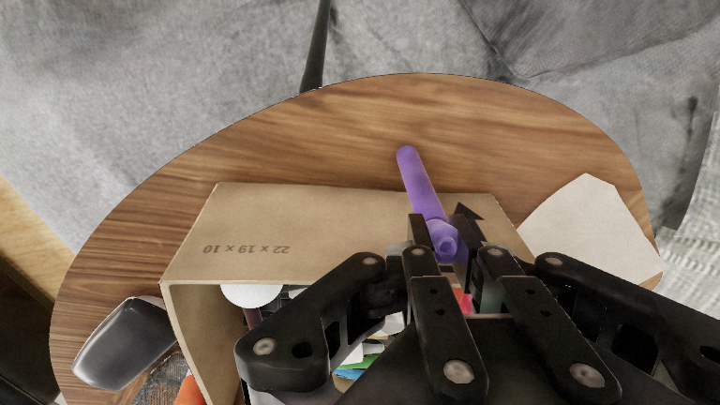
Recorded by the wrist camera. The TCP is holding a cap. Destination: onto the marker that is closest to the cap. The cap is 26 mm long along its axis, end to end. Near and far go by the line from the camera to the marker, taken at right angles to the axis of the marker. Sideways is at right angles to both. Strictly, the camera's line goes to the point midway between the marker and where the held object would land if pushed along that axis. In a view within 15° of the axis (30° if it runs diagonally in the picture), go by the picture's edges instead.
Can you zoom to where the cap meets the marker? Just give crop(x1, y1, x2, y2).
crop(360, 150, 530, 320)
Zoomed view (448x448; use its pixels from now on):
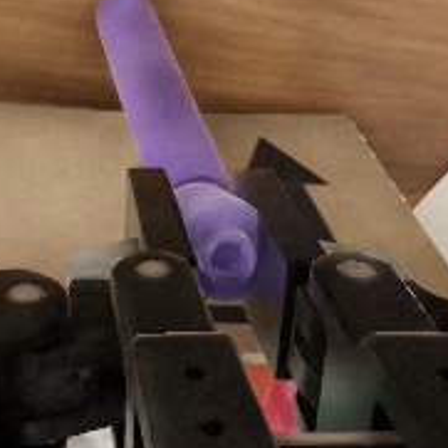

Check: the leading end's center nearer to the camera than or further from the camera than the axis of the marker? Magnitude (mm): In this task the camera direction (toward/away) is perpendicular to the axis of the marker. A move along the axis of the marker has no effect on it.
9.5 mm nearer

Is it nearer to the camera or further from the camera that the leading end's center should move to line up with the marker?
further

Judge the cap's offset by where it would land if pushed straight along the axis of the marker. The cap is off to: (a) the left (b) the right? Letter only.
a

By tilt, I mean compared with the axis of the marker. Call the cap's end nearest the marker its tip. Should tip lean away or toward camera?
toward

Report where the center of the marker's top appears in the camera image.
(197, 205)

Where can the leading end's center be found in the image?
(197, 221)

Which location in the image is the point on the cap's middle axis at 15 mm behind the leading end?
(213, 243)

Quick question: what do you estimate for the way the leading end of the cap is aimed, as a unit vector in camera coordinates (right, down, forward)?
[0.03, -0.16, 0.99]

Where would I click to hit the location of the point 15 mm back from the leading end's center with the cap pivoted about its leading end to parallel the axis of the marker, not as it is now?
(216, 276)

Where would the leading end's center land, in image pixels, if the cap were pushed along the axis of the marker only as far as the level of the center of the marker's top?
(180, 174)
